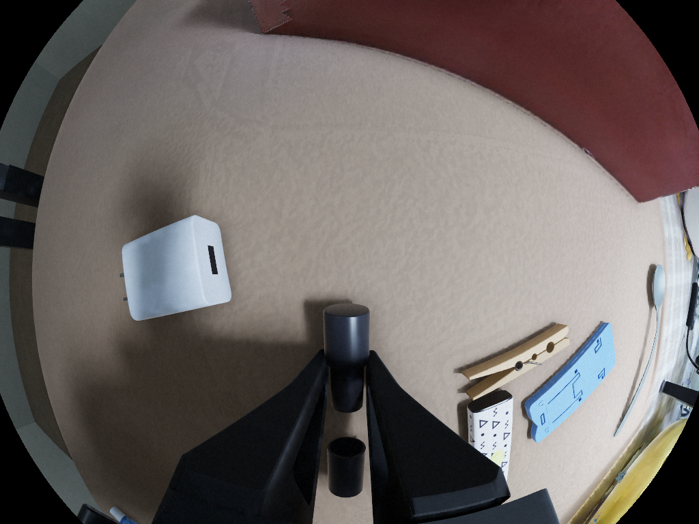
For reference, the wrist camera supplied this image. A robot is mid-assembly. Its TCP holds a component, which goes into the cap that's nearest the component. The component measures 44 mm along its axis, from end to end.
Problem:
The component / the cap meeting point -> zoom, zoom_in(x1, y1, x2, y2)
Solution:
zoom_in(240, 260, 490, 510)
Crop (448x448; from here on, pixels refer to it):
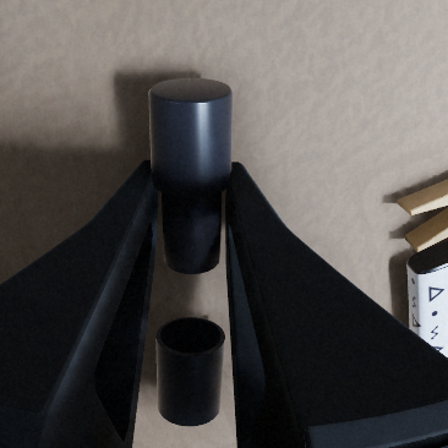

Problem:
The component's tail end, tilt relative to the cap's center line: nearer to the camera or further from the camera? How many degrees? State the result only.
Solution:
8.8° nearer

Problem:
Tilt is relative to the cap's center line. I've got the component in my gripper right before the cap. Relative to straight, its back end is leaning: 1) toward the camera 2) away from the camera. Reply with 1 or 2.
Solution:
1

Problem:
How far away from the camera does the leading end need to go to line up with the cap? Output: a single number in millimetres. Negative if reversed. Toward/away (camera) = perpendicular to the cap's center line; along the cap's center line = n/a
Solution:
-2

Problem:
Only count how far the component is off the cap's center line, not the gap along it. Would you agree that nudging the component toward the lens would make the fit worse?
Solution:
No
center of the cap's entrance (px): (190, 335)
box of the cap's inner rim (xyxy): [160, 318, 220, 353]
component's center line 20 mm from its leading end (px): (191, 187)
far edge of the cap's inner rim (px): (190, 318)
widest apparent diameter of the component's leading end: 57 px
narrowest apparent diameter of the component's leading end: 32 px
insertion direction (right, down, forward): [-0.02, 1.00, -0.05]
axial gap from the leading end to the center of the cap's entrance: 23 mm
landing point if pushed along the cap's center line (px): (190, 331)
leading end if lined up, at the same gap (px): (192, 260)
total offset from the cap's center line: 2 mm
